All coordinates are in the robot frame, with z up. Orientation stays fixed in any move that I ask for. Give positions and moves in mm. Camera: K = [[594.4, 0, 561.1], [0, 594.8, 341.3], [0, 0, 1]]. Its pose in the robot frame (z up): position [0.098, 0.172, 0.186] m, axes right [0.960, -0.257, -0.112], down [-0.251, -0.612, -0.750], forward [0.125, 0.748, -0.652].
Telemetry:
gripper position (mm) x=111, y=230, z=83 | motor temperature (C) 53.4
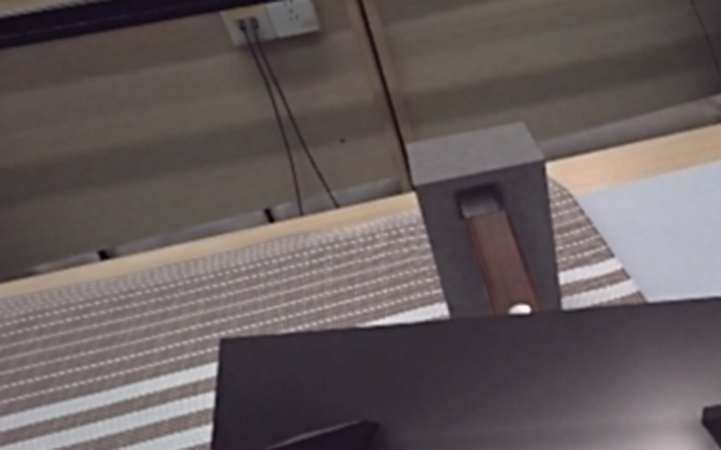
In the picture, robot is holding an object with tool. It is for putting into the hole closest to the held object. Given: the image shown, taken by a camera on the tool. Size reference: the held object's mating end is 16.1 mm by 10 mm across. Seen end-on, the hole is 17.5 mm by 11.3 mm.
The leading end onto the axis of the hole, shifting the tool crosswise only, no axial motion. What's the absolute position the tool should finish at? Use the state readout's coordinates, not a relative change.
x=111, y=230, z=87
